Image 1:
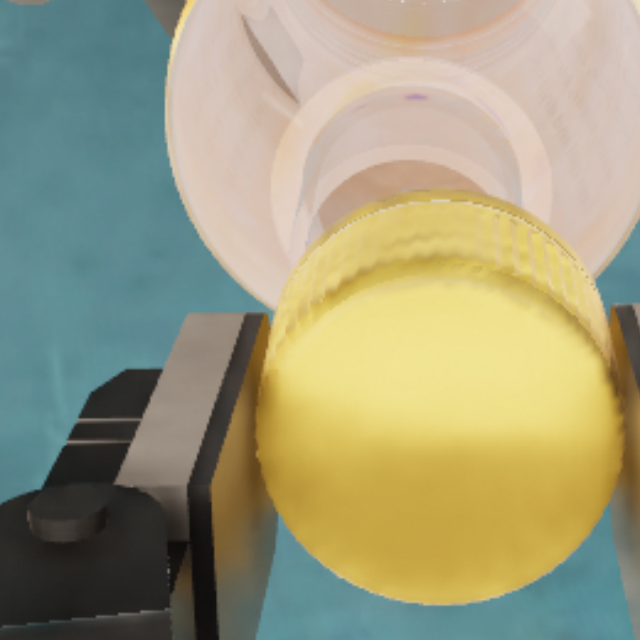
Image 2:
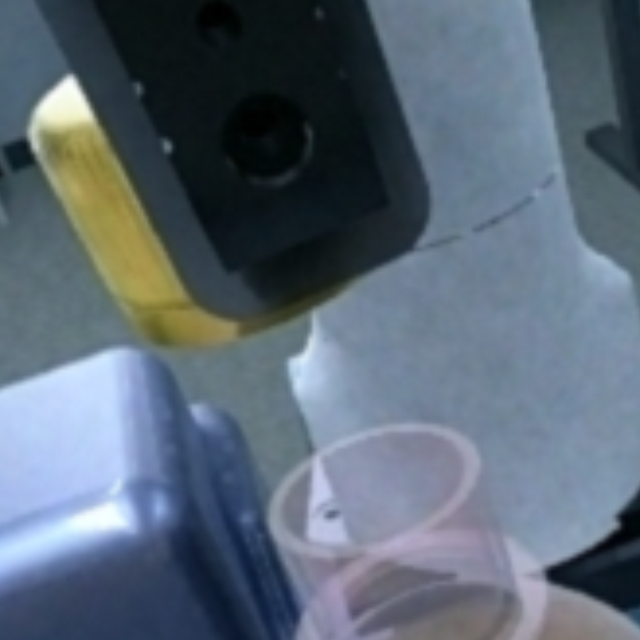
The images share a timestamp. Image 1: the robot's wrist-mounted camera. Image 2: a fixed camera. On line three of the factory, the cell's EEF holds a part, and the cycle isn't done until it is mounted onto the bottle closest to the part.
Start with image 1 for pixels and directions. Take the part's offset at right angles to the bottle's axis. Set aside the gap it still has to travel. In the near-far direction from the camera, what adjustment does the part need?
Move it farther from the camera.
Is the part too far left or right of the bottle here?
right
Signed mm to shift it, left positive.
3.4 mm
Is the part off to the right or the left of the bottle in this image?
The right
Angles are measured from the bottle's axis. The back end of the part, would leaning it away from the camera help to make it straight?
Yes
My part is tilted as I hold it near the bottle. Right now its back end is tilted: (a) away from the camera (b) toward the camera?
b
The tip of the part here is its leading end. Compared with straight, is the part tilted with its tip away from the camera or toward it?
It's tilted with its tip away from the camera.
